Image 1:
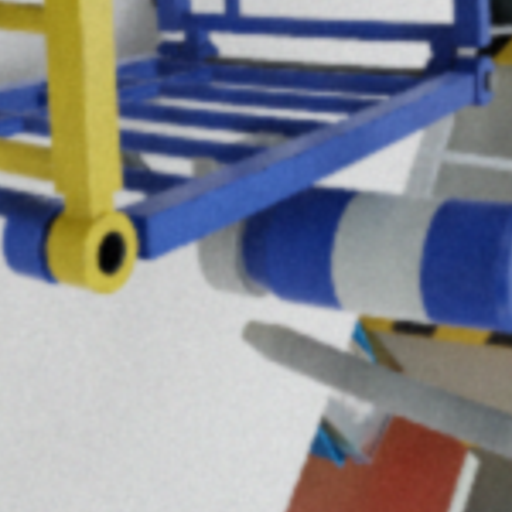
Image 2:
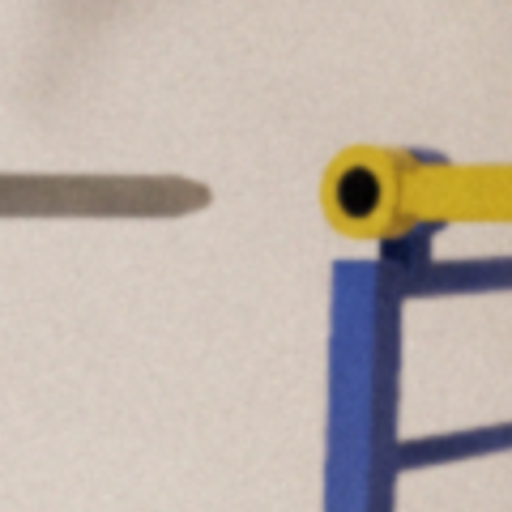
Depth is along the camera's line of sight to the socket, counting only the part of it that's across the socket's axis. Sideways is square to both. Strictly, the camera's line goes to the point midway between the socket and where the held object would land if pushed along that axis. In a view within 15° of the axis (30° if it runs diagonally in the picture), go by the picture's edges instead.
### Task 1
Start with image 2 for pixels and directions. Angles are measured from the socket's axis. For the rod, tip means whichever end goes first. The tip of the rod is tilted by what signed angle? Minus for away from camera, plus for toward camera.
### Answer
+14.0°

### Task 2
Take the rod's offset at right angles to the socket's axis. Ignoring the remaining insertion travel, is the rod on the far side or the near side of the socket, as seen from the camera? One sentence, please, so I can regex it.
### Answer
It is on the far side.
